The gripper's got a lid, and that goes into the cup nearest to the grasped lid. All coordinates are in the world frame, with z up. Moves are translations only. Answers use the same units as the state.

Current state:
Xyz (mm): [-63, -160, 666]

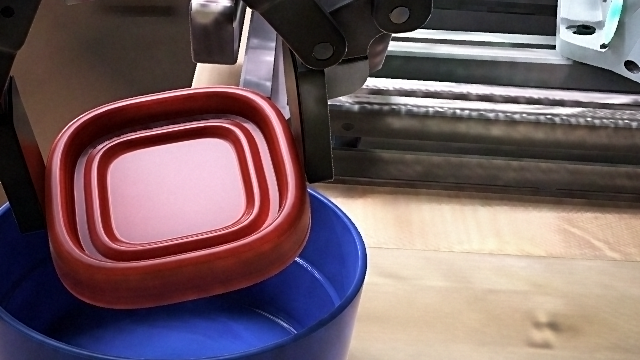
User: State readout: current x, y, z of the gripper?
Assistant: [-63, -160, 666]

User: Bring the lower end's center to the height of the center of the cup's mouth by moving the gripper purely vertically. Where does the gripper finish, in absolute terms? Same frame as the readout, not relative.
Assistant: [-63, -160, 651]
